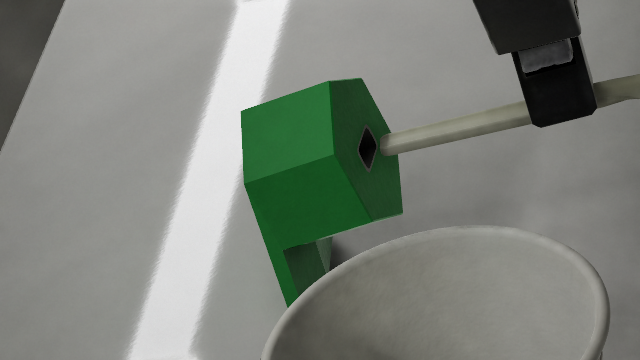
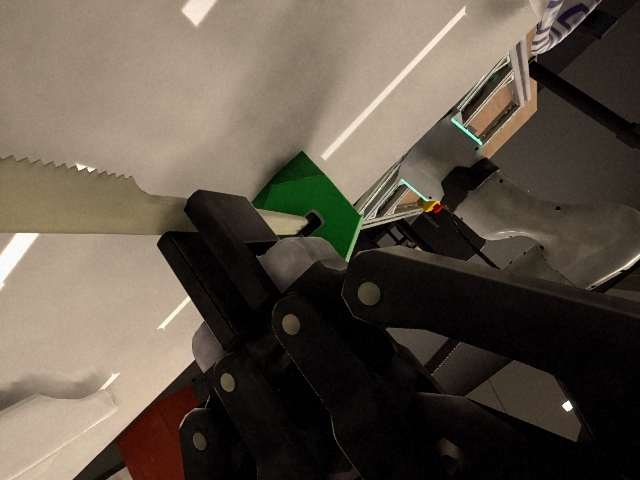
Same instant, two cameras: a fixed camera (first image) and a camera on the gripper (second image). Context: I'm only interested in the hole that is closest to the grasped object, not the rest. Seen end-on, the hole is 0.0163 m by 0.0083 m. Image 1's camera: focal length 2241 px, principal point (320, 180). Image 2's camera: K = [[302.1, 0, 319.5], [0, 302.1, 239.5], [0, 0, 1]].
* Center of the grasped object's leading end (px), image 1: (380, 146)
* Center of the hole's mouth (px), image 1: (367, 148)
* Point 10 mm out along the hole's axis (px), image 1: (394, 139)
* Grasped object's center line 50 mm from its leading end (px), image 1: (526, 112)
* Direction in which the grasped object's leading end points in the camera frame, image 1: [-0.96, 0.23, 0.16]
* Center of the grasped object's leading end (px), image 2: (301, 225)
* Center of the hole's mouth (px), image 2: (305, 227)
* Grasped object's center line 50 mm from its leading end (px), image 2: (230, 220)
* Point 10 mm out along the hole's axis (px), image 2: (301, 226)
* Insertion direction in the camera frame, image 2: [0.18, -0.04, 0.98]
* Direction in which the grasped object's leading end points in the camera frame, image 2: [0.42, -0.01, 0.91]
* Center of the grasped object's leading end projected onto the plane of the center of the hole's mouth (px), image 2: (303, 225)
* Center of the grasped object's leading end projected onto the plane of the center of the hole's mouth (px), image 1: (369, 150)
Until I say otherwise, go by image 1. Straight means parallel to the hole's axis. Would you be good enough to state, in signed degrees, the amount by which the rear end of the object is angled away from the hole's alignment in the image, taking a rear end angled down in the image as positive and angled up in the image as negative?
+4.8°
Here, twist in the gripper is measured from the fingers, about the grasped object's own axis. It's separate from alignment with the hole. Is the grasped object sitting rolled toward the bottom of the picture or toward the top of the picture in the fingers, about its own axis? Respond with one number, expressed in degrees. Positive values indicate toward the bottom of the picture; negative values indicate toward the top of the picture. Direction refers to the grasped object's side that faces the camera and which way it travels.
-2.9
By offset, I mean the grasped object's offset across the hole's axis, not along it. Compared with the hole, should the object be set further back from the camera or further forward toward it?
Further forward
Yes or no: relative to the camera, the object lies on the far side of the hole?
Yes
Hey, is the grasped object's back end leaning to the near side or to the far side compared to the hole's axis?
Far side
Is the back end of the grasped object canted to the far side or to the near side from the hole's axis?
Far side
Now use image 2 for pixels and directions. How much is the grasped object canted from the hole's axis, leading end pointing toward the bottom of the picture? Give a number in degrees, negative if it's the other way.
+1.5
